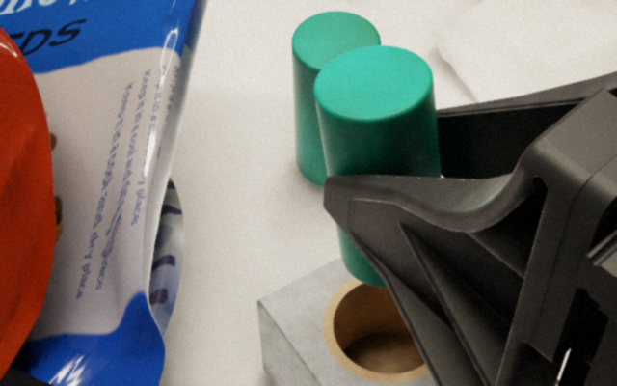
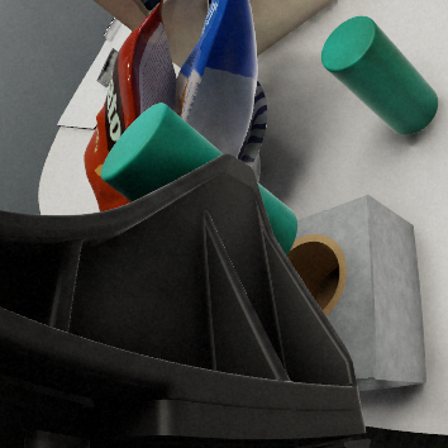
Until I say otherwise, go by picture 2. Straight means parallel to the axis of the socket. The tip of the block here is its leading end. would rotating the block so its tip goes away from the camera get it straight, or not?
yes

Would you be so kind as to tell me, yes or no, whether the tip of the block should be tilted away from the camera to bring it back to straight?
Yes

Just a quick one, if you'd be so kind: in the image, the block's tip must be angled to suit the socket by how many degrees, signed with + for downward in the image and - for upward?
-8°

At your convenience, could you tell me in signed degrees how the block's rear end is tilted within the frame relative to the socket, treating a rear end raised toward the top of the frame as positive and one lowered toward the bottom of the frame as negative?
+8°

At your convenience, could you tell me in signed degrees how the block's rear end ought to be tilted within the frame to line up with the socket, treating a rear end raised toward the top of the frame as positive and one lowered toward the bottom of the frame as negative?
-8°

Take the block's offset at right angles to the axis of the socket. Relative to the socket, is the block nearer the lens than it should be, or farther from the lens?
Nearer

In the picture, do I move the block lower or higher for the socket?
Move it lower in the picture.
